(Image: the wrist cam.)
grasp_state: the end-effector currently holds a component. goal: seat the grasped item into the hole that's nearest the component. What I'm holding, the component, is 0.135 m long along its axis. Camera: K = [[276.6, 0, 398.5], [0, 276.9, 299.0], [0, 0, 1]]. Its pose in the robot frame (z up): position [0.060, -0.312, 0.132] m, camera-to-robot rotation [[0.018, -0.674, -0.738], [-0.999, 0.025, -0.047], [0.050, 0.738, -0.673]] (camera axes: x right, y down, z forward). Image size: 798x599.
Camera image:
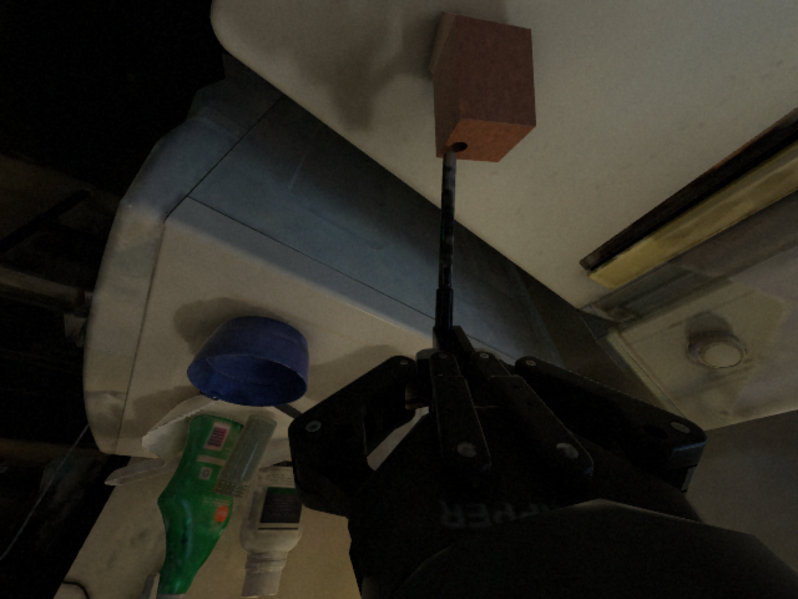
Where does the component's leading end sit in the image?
(449, 154)
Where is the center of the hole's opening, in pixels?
(458, 147)
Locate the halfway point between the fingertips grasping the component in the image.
(445, 339)
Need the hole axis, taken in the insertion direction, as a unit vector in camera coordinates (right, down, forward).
[-0.04, -1.00, 0.03]
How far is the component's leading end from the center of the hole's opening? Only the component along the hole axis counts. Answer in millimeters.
4 mm
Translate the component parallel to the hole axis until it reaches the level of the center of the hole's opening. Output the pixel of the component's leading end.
(449, 148)
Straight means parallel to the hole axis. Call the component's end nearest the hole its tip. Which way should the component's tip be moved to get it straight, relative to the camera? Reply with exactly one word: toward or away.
toward
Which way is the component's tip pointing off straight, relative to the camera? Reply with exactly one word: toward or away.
away
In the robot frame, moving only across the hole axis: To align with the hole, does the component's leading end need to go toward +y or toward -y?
-y
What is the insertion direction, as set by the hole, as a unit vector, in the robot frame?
[0.65, 0.01, -0.76]
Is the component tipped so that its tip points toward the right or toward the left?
Its tip points toward the right.
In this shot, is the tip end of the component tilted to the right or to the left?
It's tilted to the right.
